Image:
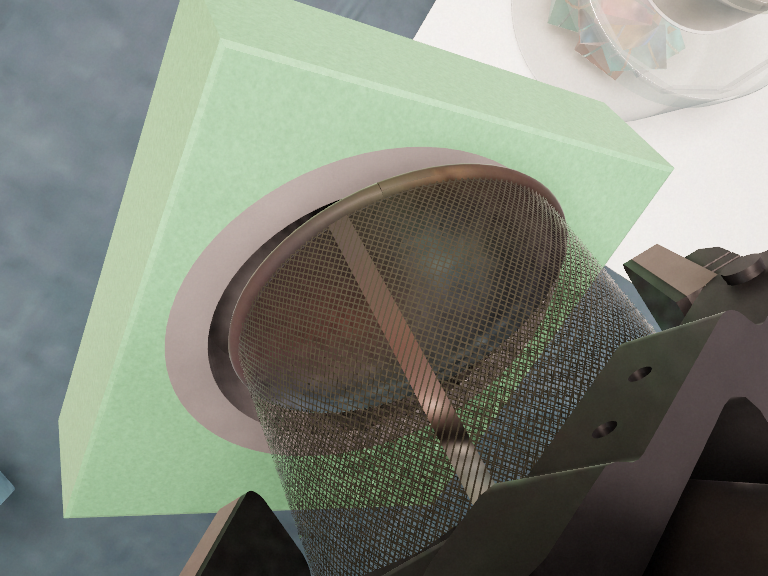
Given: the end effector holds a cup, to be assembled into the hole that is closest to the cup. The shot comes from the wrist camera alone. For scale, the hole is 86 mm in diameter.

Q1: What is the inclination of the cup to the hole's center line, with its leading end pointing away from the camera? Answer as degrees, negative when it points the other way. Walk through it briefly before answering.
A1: Leading end at [402, 299]
30 mm back along its center line: [455, 403]
If it were straight, that would be at [451, 393]
The difference has a component of 12.2 px further from the camera
At about 2.68 px/mm, that's 12.2 / 2.68 = 4.6 mm
Its rear end leans asin(4.6 / 30) = 9° that way, so its leading end points nearer to the camera
Answer: -9
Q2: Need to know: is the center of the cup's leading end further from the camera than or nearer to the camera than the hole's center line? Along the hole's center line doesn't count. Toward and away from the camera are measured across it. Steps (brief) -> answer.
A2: Leading end at [402, 299], hole at [374, 324]
Gap along the axis ≈ 10.3 mm
Pushed straight in, it lands at [388, 271]
Its miss has a component of 41.4 px nearer to the camera
Scale that way ≈ 2.69 px/mm
Offset = 41.4 / 2.69 = 15.4 mm
Answer: Nearer
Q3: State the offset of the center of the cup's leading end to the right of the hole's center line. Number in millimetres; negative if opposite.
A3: 8.9
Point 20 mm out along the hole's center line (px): [401, 380]
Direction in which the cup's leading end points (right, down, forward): [-0.36, -0.74, 0.57]
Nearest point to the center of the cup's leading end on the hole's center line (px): [388, 352]
